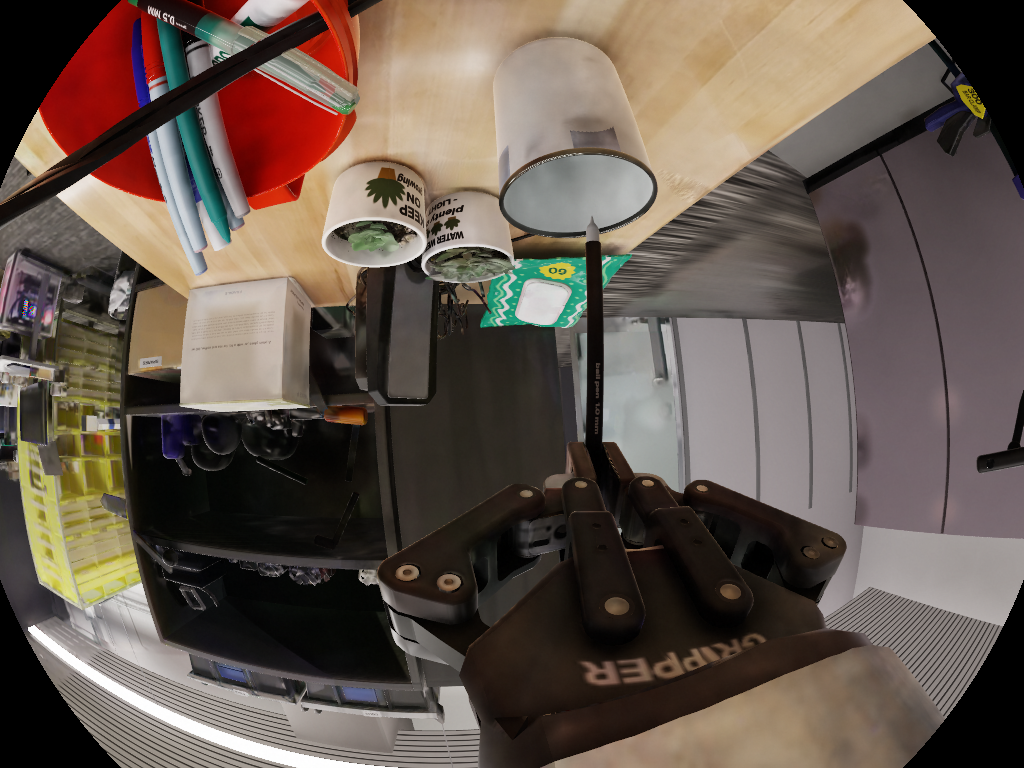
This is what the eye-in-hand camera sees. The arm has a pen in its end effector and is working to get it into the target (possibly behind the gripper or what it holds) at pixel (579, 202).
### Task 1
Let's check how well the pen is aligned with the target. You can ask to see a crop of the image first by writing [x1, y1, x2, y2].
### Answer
[460, 50, 740, 330]
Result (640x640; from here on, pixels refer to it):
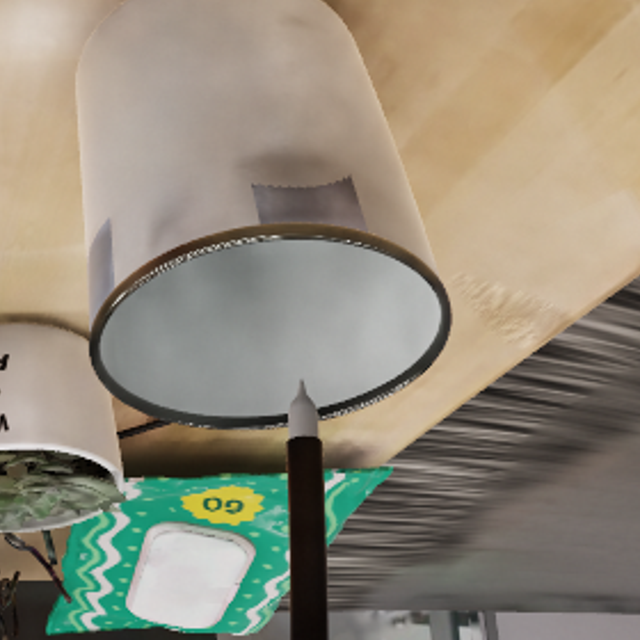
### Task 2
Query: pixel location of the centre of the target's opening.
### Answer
x=273, y=348
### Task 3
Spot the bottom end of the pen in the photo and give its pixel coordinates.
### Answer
x=301, y=379
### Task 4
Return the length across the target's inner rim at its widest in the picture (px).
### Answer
344 px
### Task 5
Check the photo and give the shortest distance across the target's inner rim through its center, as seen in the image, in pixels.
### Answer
184 px
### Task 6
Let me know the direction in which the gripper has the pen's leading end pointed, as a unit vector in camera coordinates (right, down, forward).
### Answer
[0.02, -1.00, 0.05]
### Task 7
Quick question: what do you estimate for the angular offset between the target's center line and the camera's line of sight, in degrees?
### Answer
58°
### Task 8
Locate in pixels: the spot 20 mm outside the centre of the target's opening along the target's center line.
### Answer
x=288, y=433
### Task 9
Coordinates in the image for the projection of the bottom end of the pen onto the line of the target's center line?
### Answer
x=276, y=363
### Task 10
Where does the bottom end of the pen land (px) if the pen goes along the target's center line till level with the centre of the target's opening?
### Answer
x=298, y=365
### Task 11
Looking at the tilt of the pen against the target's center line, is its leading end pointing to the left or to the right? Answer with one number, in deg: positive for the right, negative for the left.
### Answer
6
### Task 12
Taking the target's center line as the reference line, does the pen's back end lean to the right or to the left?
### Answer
left
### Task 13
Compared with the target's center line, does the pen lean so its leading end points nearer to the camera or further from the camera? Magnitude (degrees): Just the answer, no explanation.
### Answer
nearer, 1°
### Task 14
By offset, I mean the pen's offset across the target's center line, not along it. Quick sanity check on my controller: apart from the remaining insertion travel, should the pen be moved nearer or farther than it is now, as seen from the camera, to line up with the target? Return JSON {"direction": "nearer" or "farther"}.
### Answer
{"direction": "nearer"}
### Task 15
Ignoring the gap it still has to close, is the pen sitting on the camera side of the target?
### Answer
No
